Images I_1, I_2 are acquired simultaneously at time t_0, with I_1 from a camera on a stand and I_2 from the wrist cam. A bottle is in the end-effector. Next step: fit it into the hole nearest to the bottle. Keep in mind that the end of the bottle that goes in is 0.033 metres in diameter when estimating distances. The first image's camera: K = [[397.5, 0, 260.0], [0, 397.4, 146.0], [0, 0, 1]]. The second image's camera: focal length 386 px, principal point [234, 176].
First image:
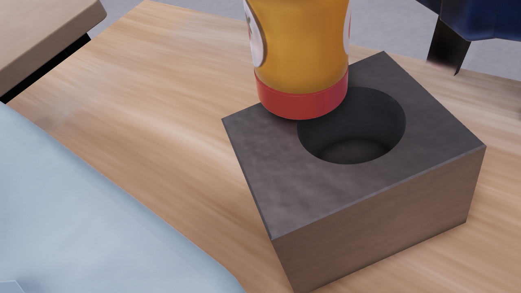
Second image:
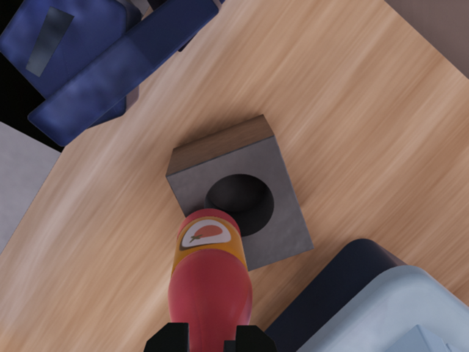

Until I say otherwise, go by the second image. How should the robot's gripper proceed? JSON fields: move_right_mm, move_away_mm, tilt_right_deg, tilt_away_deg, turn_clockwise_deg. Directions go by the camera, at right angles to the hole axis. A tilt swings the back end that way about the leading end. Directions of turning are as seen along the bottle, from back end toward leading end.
{"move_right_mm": 16.8, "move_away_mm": -14.5, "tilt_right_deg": -1, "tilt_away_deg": 7, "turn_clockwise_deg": 0}
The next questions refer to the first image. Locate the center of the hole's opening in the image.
[349, 122]
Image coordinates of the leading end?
[301, 90]
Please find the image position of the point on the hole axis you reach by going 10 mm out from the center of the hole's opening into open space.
[347, 101]
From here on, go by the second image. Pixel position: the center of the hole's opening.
[239, 206]
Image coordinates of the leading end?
[209, 236]
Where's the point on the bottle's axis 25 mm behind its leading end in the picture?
[209, 259]
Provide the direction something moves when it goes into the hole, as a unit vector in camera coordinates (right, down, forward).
[-0.06, -0.37, 0.93]
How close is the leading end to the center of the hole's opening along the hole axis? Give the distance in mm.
4 mm
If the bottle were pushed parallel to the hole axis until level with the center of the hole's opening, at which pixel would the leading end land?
[209, 233]
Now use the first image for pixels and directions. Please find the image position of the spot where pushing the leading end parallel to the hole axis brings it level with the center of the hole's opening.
[303, 98]
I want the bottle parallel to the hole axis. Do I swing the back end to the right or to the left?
left
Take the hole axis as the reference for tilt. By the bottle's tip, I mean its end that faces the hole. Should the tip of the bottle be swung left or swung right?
It should be swung right.
